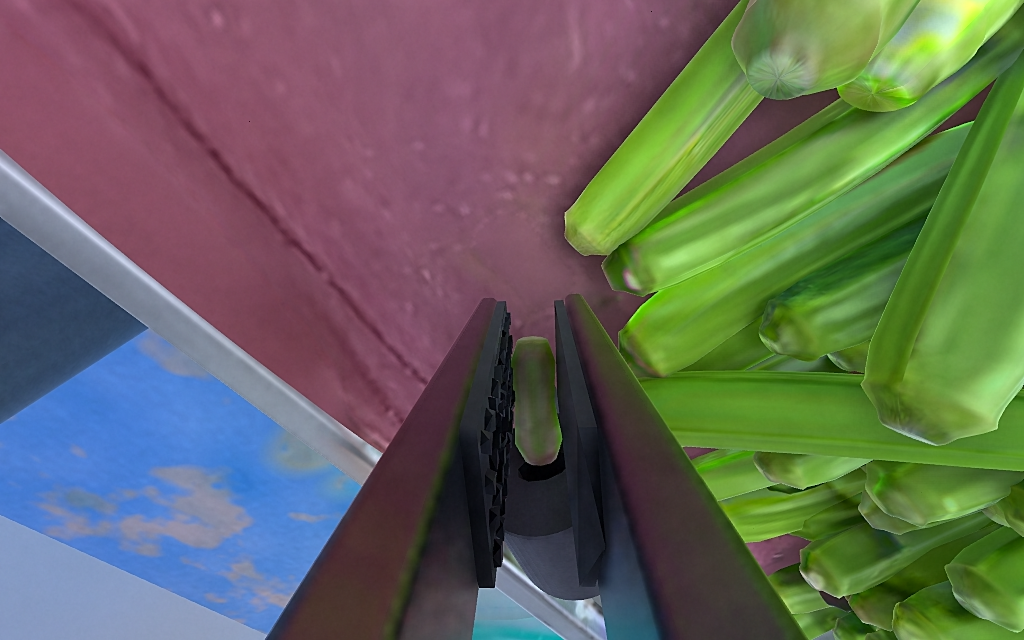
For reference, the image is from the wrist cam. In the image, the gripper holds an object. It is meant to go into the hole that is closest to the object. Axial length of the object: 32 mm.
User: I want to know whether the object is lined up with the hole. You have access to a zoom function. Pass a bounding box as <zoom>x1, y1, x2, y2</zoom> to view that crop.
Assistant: <zoom>410, 320, 610, 520</zoom>
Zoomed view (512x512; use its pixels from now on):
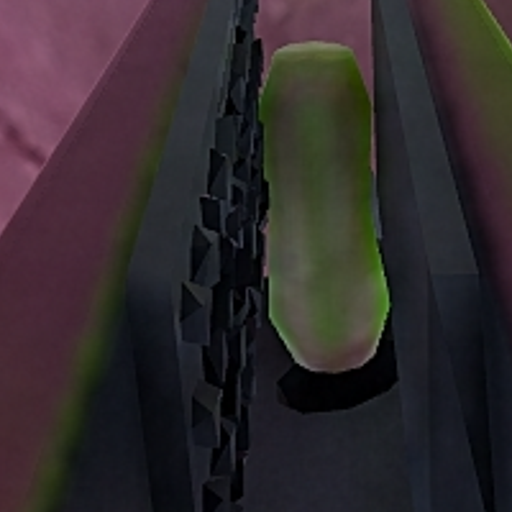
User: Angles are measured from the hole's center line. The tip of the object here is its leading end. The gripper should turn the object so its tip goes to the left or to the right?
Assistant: So the tip goes to the right.
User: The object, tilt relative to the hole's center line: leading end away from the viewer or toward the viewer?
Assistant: Toward
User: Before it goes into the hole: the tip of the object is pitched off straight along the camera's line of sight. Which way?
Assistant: Toward the lens
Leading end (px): [334, 352]
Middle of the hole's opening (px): [342, 374]
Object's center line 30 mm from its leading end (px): [299, 71]
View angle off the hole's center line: 41°
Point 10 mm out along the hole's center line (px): [309, 307]
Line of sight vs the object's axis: 52°
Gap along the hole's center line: 3 mm
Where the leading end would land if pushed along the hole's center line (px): [344, 371]
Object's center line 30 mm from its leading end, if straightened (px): [221, 122]
